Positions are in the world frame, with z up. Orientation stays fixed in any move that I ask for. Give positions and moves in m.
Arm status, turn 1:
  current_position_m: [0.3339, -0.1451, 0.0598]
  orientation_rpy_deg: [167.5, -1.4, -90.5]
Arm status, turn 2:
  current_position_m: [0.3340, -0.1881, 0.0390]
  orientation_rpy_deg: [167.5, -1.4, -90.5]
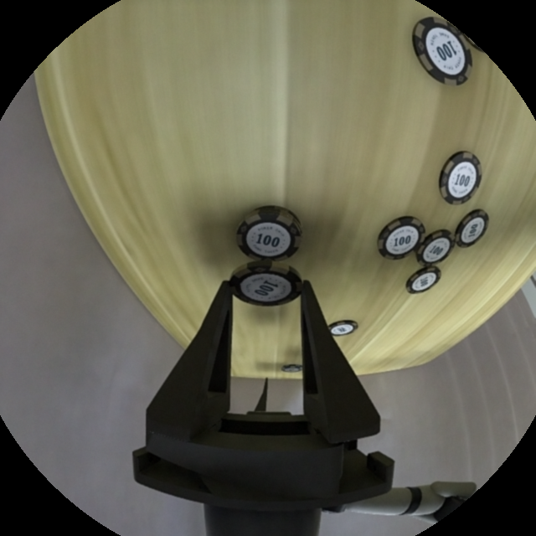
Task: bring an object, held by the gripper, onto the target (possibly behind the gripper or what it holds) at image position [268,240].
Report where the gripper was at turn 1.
[0.3339, -0.1451, 0.0598]
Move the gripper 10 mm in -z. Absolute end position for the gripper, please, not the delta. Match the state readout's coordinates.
[0.3340, -0.1881, 0.0290]
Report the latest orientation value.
[167.5, -1.4, -90.5]
